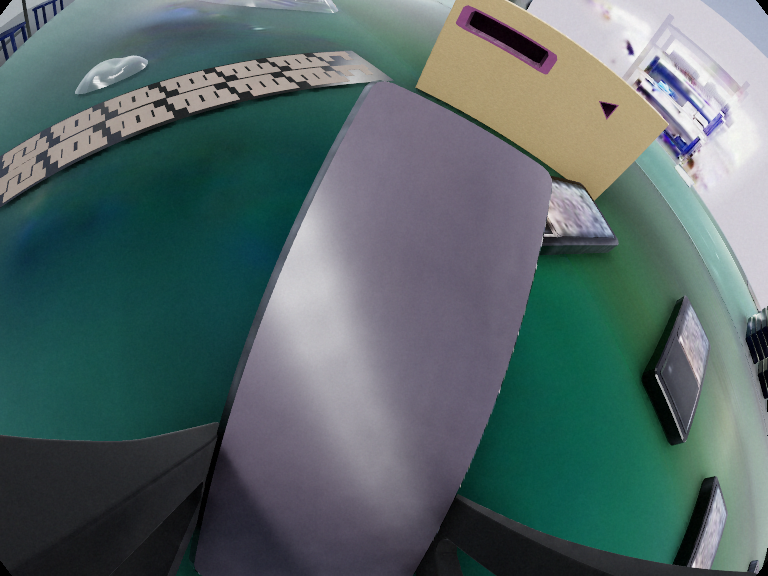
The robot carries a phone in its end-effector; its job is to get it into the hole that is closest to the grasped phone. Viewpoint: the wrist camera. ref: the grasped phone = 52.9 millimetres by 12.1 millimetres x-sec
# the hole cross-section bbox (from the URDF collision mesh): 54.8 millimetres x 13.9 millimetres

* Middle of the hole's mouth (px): x=507, y=38
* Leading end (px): x=464, y=130
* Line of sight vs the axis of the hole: 7°
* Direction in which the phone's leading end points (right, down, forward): [0.35, -0.93, 0.15]
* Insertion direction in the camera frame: [0.37, -0.75, 0.55]
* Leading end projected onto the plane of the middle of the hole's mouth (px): x=503, y=48
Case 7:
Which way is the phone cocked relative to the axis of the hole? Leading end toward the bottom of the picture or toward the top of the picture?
Up
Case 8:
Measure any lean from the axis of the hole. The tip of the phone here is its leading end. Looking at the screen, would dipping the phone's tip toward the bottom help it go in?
Yes
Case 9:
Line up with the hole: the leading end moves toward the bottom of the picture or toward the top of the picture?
Up
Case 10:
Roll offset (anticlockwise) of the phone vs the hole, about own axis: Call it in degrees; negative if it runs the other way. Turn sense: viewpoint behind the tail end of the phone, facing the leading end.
-5
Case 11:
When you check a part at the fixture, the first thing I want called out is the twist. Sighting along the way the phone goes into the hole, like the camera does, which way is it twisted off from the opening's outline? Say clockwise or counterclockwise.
clockwise
